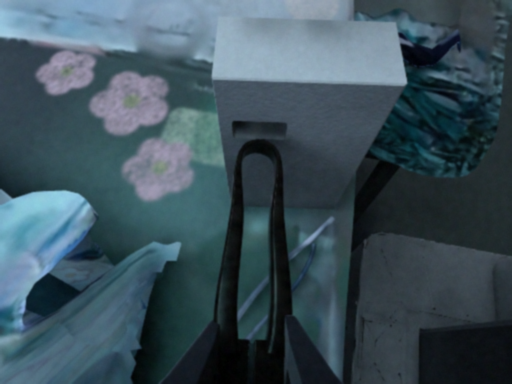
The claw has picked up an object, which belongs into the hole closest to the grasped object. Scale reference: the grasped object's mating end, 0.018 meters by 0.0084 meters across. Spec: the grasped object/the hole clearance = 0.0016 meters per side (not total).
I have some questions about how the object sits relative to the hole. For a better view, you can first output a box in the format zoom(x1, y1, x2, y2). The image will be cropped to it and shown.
zoom(160, 70, 420, 330)
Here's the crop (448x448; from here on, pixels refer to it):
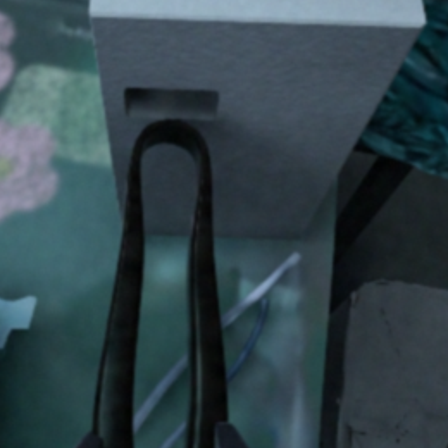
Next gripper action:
Roll the object 6.1 deg anticlockwise, as seen from its tail end. Then guide it straight in.
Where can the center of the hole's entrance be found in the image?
(171, 104)
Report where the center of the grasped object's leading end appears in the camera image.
(170, 128)
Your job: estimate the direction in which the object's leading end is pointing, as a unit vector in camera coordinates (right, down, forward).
[0.03, -0.91, 0.41]
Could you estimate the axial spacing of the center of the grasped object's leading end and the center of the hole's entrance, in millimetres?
6.5
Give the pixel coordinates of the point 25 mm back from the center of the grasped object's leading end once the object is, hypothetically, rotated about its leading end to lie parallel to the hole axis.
(166, 232)
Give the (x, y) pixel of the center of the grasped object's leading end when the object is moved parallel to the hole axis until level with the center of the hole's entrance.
(171, 103)
